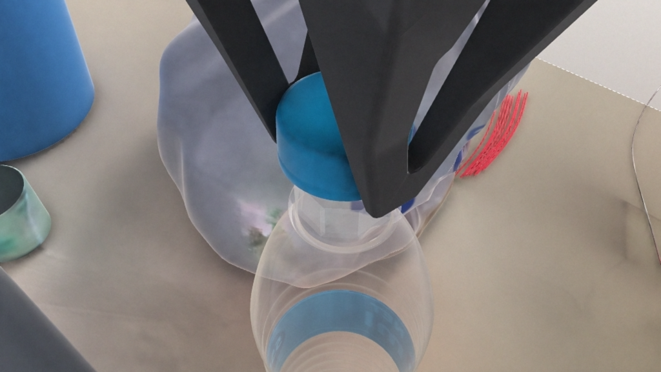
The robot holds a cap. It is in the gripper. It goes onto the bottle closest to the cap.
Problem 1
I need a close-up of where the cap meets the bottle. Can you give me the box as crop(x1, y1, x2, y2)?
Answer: crop(260, 100, 460, 300)
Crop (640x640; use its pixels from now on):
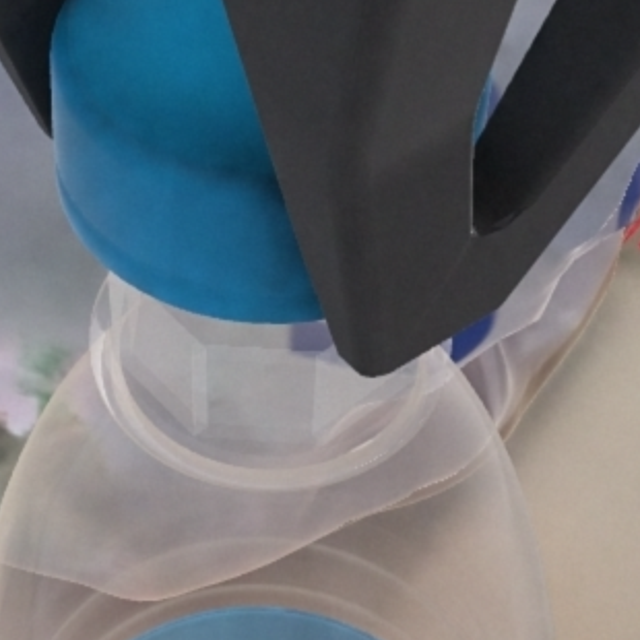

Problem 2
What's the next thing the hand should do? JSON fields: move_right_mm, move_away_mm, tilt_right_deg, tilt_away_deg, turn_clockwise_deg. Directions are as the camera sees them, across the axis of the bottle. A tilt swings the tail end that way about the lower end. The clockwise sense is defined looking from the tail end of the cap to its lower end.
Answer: {"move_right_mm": 0.7, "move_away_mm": -1.7, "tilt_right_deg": -2, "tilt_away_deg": -1, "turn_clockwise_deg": 0}

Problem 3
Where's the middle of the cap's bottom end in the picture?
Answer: [264, 166]

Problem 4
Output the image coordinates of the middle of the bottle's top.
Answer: [272, 236]

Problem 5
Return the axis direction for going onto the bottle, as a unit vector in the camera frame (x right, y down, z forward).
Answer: [0.00, 0.64, 0.77]

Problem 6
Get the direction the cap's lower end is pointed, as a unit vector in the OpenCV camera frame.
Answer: [-0.02, 0.65, 0.76]

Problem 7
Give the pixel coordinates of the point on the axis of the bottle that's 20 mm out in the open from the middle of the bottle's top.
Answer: [277, 54]

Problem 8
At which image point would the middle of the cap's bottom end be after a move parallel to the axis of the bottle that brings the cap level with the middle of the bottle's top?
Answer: [263, 220]
